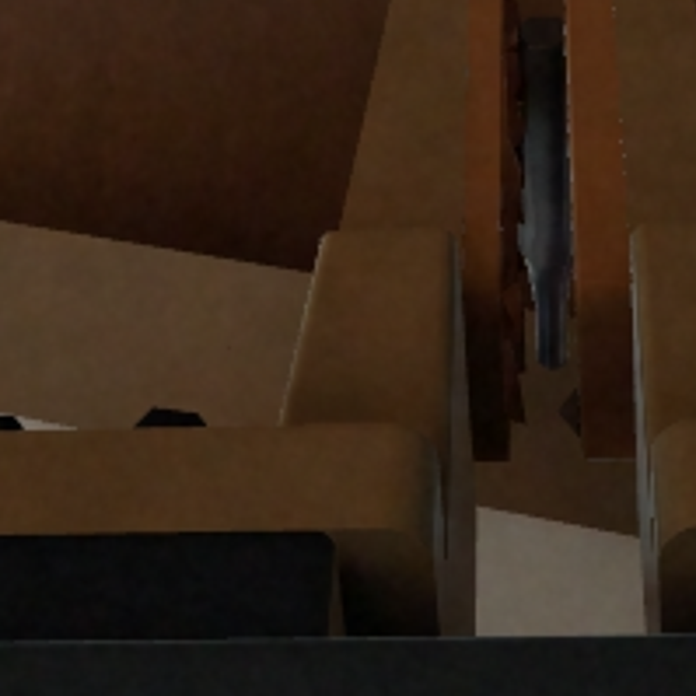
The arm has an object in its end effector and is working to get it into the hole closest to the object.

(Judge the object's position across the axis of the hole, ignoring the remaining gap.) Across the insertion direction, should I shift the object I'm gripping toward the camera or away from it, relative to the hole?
I should shift it toward the camera.
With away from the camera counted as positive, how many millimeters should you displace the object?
-1.9 mm
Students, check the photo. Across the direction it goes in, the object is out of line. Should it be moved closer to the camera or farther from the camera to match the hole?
Closer
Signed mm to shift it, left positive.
-3.1 mm
